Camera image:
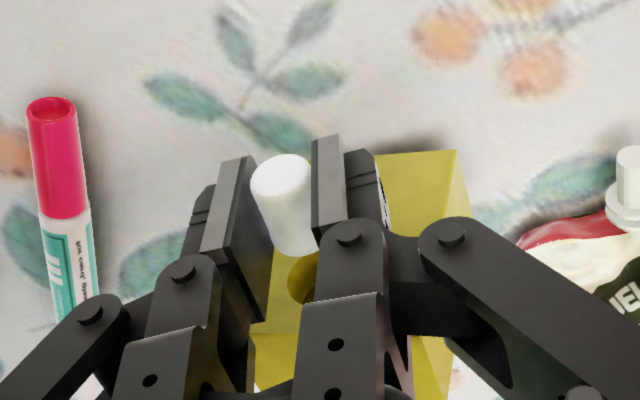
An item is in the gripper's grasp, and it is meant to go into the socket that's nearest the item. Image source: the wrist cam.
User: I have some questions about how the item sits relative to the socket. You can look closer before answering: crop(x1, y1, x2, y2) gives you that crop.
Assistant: crop(150, 80, 420, 350)
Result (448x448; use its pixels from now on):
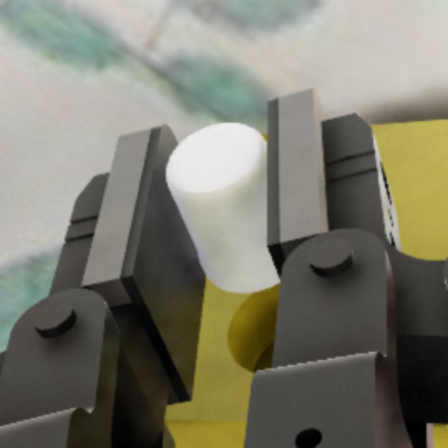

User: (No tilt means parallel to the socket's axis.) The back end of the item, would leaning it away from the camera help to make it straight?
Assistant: Yes

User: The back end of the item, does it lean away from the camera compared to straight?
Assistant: No

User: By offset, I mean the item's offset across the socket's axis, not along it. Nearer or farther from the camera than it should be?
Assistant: nearer

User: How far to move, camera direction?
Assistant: 4 mm away from the camera.

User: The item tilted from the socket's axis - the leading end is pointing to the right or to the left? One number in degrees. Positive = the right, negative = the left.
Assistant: 0
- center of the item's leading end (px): (256, 249)
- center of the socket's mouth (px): (290, 323)
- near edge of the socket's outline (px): (310, 367)
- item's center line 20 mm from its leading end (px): (212, 154)
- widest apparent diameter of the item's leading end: 112 px
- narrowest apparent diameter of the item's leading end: 78 px
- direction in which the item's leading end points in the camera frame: [0.28, 0.68, 0.67]
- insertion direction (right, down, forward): [0.31, 0.71, 0.63]
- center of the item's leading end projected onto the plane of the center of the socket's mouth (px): (297, 337)
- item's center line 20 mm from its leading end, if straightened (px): (209, 149)
